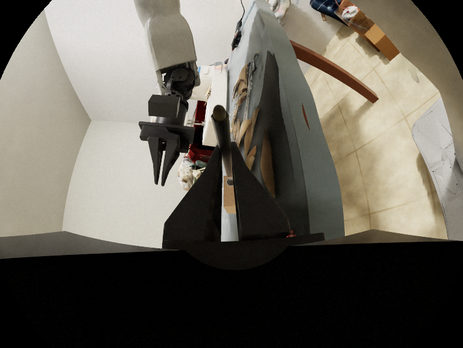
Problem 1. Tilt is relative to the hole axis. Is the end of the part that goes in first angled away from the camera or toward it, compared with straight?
away

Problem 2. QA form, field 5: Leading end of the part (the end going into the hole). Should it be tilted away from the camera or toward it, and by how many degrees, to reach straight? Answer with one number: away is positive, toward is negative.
-17°

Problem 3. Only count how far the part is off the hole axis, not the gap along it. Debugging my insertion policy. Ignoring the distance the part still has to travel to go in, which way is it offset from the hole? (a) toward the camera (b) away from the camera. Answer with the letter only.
a

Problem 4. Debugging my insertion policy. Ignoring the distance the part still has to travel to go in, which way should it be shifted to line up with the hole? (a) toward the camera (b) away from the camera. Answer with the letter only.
b

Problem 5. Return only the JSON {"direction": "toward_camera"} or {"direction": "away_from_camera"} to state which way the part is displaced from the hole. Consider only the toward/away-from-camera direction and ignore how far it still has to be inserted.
{"direction": "toward_camera"}
